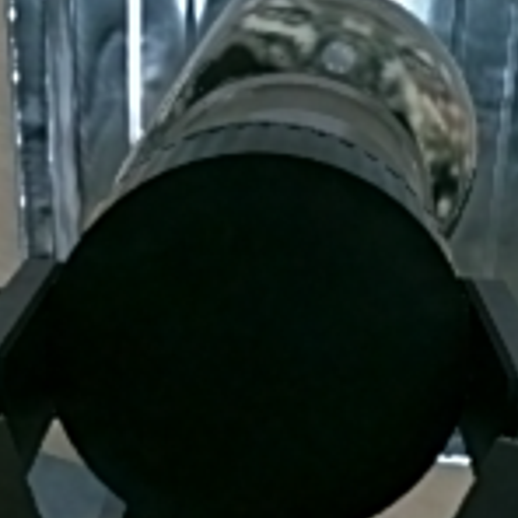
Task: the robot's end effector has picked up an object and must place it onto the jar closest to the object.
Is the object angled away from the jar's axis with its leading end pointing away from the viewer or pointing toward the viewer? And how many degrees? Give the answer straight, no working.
4.8° away
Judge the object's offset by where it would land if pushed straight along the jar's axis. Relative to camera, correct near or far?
Far
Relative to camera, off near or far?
Near
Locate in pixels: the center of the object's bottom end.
(263, 306)
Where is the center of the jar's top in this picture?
(285, 241)
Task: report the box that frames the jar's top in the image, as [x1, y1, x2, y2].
[147, 108, 424, 362]
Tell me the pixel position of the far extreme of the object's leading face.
(252, 477)
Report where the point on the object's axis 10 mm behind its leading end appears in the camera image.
(261, 333)
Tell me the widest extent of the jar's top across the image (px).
277
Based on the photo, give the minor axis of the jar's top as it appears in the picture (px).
251
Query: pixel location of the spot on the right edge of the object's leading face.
(453, 318)
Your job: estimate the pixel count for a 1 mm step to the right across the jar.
5.0
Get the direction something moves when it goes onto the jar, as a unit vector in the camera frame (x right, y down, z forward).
[0.03, -0.30, 0.95]
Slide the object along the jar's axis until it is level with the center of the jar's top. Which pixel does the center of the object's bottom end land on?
(270, 224)
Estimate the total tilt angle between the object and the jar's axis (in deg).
4.9
